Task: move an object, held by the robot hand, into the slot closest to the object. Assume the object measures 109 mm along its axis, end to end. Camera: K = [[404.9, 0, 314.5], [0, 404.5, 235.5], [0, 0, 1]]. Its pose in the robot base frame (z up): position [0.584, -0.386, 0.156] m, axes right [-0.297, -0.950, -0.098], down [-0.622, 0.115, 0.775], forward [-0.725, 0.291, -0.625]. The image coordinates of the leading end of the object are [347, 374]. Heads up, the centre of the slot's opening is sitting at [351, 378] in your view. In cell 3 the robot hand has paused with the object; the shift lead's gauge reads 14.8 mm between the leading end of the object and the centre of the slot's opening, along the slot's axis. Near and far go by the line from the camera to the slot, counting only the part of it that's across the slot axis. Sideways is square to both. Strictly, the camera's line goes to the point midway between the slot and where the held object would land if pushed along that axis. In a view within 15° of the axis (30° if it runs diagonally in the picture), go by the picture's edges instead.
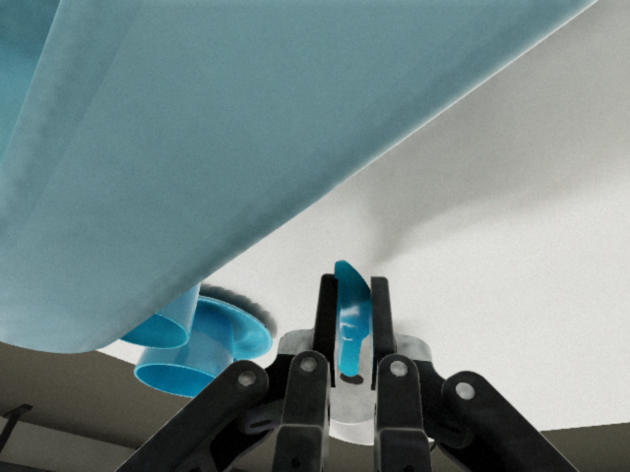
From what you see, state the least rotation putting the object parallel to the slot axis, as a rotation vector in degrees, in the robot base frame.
[0, 0, 11]
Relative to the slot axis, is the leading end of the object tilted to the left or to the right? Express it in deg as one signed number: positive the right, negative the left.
-10
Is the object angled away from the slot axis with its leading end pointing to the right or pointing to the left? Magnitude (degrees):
10° left
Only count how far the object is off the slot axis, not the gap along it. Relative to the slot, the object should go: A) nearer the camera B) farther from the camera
B
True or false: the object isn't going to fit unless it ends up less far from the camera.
False
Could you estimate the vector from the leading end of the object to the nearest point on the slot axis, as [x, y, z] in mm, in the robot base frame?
[0.0, 0.3, -3.2]
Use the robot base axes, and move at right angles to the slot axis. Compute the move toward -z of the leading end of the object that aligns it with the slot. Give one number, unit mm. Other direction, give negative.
3.2
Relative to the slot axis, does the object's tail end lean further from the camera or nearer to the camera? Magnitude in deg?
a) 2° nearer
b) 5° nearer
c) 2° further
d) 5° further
b
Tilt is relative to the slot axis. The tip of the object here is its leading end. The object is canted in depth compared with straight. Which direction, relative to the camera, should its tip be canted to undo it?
Toward the camera
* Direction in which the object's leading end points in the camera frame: [0.04, 0.63, 0.78]
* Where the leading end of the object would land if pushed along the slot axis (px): [351, 383]
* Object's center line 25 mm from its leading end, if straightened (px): [339, 356]
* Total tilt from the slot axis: 11°
